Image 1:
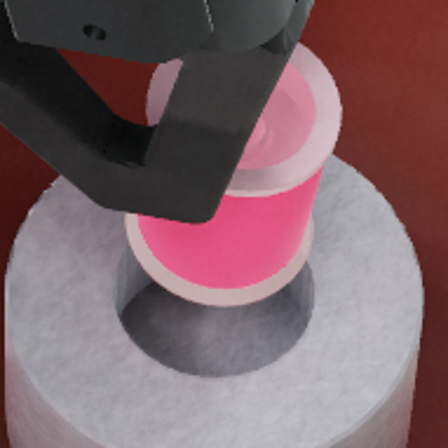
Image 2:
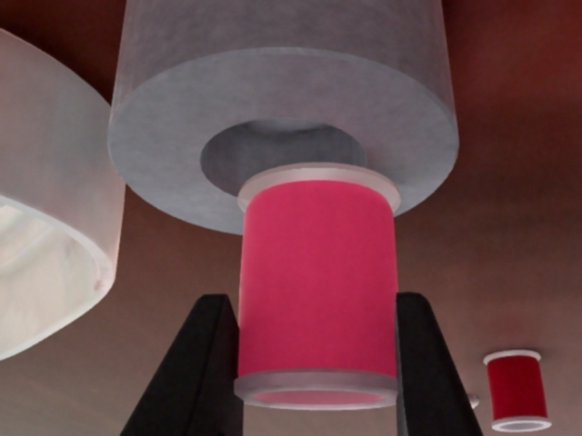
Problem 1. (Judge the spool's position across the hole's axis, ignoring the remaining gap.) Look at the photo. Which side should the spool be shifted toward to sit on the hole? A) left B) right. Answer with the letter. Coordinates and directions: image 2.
A
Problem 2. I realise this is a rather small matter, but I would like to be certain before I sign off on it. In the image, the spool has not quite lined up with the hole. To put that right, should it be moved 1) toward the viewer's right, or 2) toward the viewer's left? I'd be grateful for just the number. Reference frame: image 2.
2
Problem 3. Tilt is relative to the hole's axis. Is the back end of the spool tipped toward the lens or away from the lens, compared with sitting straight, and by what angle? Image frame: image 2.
Away from the lens, 5°
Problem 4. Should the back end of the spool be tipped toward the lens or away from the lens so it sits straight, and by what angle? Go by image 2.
Toward the lens, 5°
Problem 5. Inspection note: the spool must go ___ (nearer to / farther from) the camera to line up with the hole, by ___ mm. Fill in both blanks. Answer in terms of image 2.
Farther from, 2 mm
